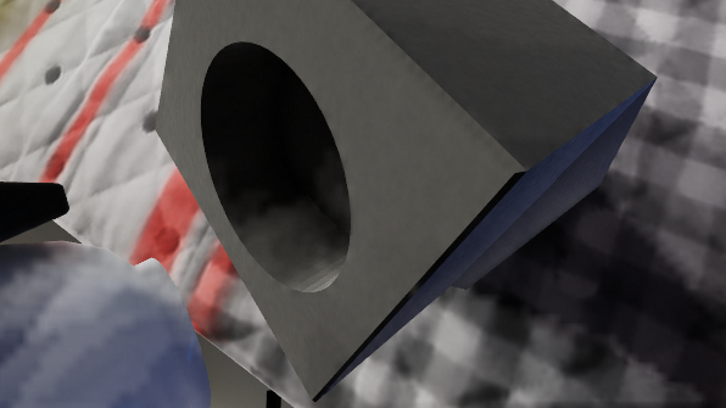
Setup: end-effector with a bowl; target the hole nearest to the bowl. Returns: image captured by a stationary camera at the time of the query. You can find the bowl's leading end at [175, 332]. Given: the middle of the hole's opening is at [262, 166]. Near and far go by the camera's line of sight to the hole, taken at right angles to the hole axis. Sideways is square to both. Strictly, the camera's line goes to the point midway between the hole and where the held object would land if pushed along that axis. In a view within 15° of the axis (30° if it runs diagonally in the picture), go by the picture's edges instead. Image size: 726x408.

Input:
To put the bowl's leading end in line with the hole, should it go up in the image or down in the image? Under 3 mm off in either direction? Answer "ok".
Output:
Up
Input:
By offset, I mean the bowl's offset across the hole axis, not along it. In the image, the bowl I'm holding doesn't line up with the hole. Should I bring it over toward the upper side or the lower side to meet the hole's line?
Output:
upper
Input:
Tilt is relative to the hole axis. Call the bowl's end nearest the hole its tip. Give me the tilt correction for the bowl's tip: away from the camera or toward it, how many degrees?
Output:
Away from the camera, 3.4°
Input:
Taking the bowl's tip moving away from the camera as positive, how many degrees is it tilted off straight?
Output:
-3.4°
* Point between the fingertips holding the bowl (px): [105, 375]
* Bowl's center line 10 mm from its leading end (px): [96, 377]
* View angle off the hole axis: 61.7°
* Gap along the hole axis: 19.5 mm
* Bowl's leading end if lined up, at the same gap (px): [142, 215]
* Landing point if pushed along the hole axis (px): [291, 264]
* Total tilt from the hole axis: 3.4°
